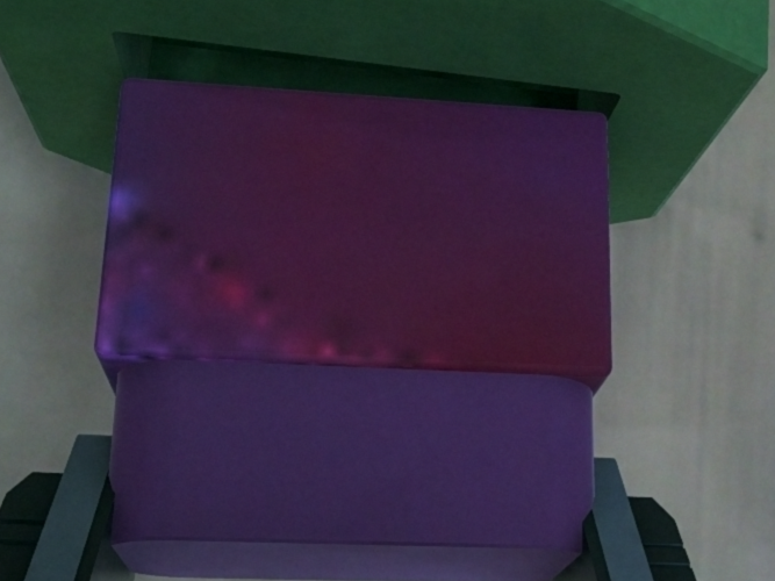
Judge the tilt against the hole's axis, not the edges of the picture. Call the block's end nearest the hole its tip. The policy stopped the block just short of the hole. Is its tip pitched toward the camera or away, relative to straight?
Its tip is pitched away from the camera.
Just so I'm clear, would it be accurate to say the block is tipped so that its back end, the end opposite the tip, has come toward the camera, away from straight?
Yes
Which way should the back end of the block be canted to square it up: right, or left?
It should be canted left.
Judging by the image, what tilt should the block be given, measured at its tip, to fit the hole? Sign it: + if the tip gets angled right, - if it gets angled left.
3°
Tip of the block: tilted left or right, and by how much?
Left by 3°
